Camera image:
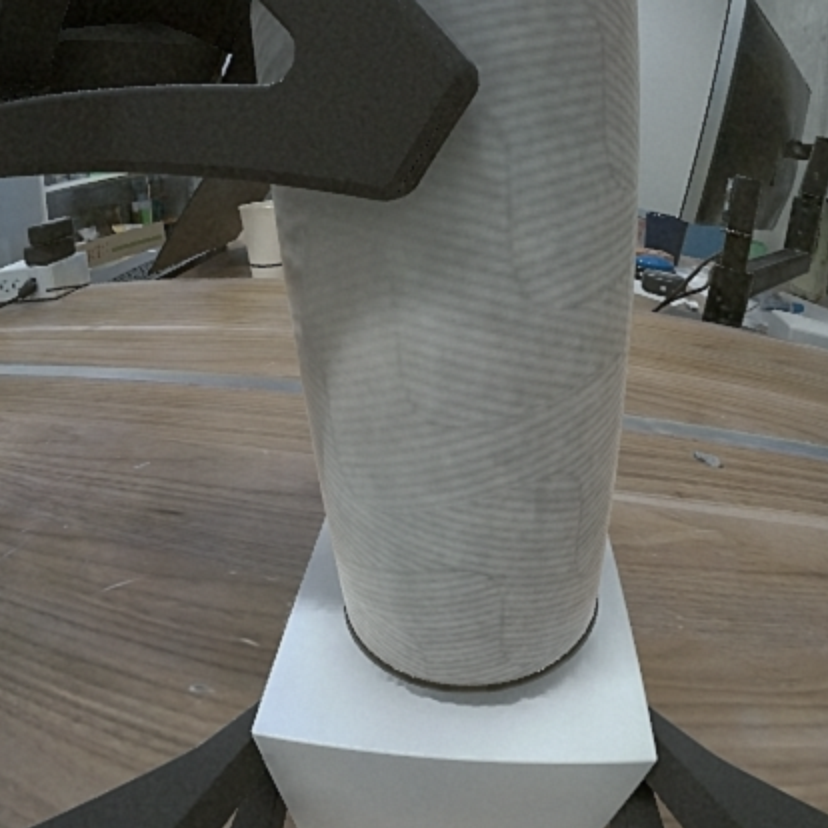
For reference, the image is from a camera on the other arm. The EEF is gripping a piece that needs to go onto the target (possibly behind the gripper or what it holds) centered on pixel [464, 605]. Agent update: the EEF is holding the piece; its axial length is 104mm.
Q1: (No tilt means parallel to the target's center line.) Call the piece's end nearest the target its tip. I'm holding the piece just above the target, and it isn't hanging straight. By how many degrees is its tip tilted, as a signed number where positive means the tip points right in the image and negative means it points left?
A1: 6°
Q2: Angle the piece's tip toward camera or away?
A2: away
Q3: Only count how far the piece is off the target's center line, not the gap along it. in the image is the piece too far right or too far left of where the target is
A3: too far right
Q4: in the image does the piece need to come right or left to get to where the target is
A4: left
